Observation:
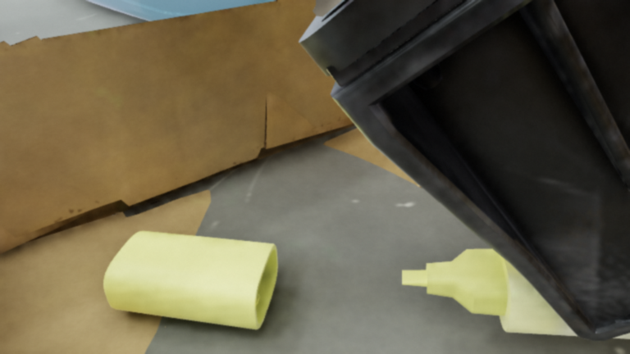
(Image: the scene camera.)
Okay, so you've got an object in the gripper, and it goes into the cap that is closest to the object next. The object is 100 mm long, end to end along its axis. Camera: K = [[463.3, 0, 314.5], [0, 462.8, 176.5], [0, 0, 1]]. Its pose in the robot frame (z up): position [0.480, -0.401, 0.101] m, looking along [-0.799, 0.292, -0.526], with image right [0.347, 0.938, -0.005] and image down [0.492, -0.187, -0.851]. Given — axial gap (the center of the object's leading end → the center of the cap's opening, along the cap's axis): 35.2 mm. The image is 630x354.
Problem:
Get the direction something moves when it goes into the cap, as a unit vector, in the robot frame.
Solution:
[-0.50, -0.87, 0.00]

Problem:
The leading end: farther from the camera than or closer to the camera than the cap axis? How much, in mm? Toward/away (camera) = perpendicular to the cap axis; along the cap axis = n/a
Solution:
6.8 mm closer

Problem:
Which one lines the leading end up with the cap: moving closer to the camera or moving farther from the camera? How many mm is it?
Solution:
6.8 mm farther

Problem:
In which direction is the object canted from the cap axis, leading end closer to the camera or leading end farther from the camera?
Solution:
Farther

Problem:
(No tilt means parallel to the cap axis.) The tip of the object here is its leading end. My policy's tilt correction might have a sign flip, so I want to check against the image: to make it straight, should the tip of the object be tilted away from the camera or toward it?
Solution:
The tip should be tilted toward the camera.

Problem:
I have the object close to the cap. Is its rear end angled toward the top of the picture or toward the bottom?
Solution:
Top

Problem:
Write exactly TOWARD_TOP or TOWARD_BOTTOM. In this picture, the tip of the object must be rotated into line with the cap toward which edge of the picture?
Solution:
TOWARD_TOP

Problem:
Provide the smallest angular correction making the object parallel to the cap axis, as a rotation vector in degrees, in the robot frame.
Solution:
[-5, 3, 0]

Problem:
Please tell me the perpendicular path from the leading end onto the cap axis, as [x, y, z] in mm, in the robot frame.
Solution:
[-0.6, 0.4, -9.0]

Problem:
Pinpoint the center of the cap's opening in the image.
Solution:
(267, 284)

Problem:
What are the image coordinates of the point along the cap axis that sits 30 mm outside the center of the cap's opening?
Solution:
(378, 298)

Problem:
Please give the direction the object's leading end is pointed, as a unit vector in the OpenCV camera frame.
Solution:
[-0.98, 0.00, 0.19]

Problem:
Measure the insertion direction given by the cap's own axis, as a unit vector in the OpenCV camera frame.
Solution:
[-0.99, -0.08, 0.14]

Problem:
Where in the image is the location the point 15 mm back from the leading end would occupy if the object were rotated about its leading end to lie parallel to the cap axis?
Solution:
(464, 284)

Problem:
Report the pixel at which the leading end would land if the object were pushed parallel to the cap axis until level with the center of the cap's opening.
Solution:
(264, 261)
